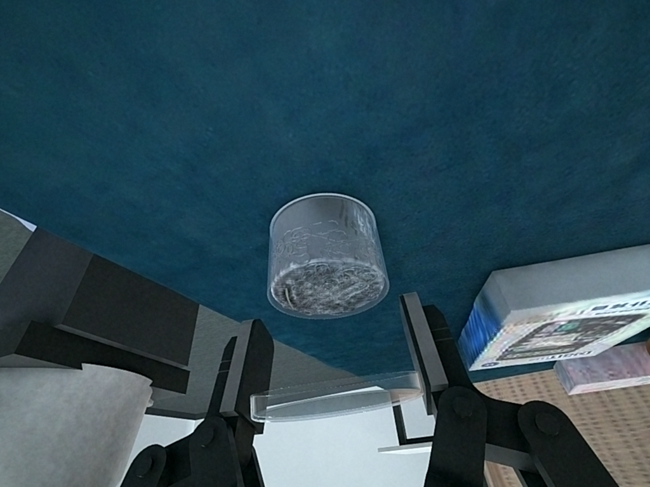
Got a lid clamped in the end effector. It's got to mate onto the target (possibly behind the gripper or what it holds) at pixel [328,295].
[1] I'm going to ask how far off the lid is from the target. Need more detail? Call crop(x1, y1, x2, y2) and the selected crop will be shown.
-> crop(180, 150, 500, 470)
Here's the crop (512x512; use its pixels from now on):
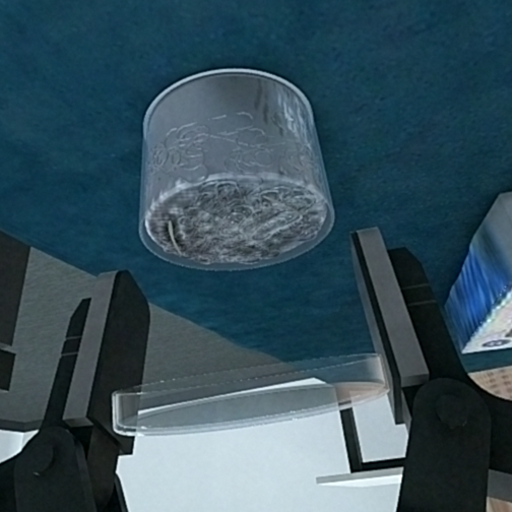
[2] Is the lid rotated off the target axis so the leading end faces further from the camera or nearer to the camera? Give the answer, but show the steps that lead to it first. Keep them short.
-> Leading end at (247, 372)
10 mm back along its center line: (254, 422)
If it were straight, that would be at (252, 422)
The difference has a component of 2.0 px further from the camera
At about 0.76 px/mm, that's 2.0 / 0.76 = 2.6 mm
Its tail end leans asin(2.6 / 10) = 15° that way, so its leading end points nearer to the camera
Final answer: nearer
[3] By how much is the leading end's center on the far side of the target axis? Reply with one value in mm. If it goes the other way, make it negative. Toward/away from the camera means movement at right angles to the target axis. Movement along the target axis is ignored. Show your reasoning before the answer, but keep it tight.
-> Leading end at (247, 372), target at (237, 232)
Gap along the axis ≈ 42.0 mm
Pushed straight on, it lands at (234, 209)
Its miss has a component of 22.6 px nearer to the camera
Scale that way ≈ 1.7 px/mm
Offset = 22.6 / 1.7 = 13.3 mm
Final answer: -13.3
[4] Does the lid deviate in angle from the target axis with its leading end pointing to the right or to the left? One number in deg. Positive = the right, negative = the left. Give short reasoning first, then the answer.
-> Leading end at (247, 372)
10 mm back along its center line: (254, 422)
If it were straight, that would be at (252, 422)
The difference has a component of 2.4 px to the right
At about 4.66 px/mm, that's 2.4 / 4.66 = 0.5 mm
Its tail end leans asin(0.5 / 10) = 3° that way, so its leading end points to the left
Final answer: -3
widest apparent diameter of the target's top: 196 px
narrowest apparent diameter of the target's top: 94 px
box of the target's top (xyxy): [138, 177, 334, 272]
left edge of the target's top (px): (139, 240)
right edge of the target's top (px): (335, 223)
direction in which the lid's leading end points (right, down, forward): [-0.13, -0.92, 0.37]
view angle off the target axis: 62°
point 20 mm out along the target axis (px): (243, 297)
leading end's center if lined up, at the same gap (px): (250, 385)
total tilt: 15°
